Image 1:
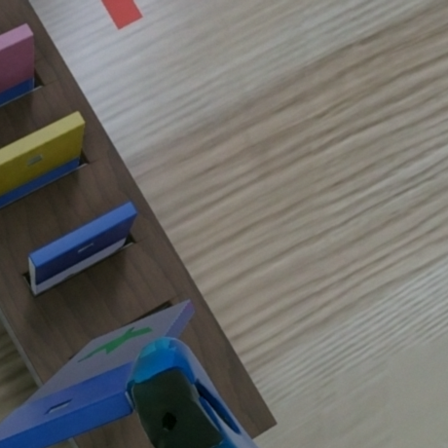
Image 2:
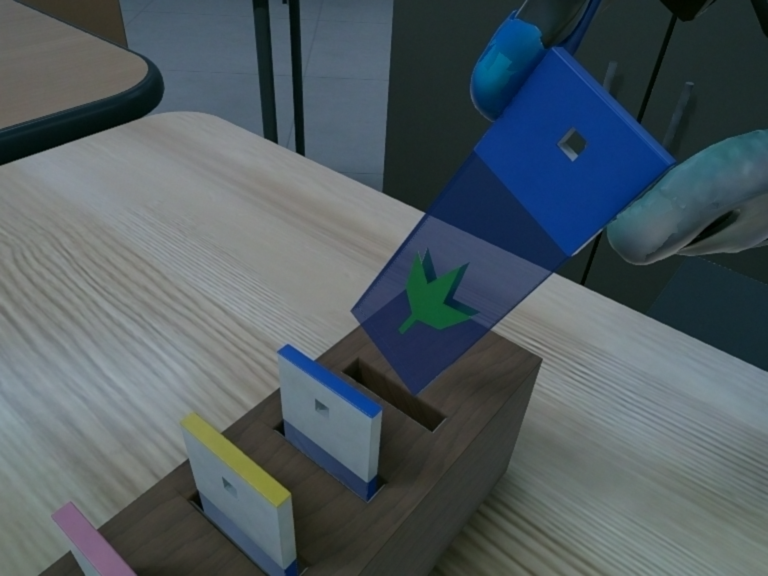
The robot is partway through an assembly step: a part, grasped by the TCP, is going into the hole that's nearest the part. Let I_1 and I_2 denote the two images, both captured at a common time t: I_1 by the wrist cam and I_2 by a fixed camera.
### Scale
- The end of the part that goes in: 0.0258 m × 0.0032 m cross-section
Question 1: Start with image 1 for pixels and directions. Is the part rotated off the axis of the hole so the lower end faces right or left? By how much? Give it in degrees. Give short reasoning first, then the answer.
Lower end at [143, 325]
50 mm back along its center line: [91, 384]
If it were straight, that would be at [178, 288]
The difference has a component of 84.0 px left
At about 5.73 px/mm, that's 84.0 / 5.73 = 14.7 mm
Its tail end leans asin(14.7 / 50) = 17° that way, so its lower end points right
Answer: right, 17°
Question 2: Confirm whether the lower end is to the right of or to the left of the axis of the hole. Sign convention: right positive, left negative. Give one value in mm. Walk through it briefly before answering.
Lower end at [143, 325], hole at [126, 340]
Gap along the axis ≈ 13.4 mm
Pushed straight in, it lands at [136, 332]
Its miss has a component of 10.3 px right
Scale that way ≈ 3.98 px/mm
Offset = 10.3 / 3.98 = 2.6 mm
Answer: 2.6
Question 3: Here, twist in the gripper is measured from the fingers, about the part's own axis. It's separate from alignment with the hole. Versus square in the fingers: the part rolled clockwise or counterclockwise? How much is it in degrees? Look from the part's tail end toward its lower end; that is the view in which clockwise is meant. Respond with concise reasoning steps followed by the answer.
Across its lower end, its midline runs from [140, 319] to [145, 331]
Square in the fingers, that would run from [140, 319] to [145, 331]
So it's rolled about 0°
Answer: 0°
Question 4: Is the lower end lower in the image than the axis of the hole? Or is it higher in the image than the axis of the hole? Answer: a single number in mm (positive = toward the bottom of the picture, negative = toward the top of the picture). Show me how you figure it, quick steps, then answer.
Lower end at [143, 325], hole at [126, 340]
Gap along the axis ≈ 13.4 mm
Pushed straight in, it lands at [136, 332]
Its miss has a component of 8.6 px toward the top of the picture
Scale that way ≈ 3.98 px/mm
Offset = 8.6 / 3.98 = 2.2 mm
Answer: -2.2
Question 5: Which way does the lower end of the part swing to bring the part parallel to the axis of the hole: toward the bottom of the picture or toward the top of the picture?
down
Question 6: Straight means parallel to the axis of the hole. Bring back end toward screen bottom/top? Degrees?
Toward screen top, 19°
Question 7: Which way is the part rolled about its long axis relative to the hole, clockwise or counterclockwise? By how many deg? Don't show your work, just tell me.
clockwise, 6°
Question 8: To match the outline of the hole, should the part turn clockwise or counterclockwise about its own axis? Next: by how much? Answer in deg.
counterclockwise, 6°
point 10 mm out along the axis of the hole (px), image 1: [130, 336]
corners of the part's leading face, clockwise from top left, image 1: [91, 339], [190, 298], [195, 310], [97, 351]
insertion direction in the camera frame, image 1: [-0.14, 0.18, 0.97]
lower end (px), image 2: [385, 350]
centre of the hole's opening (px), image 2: [393, 393]
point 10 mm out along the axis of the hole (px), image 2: [396, 366]
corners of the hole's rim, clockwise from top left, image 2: [342, 371], [359, 358], [448, 415], [433, 432]
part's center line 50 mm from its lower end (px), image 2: [511, 214]
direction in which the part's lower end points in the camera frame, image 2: [-0.46, 0.57, 0.68]
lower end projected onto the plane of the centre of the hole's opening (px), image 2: [382, 387]
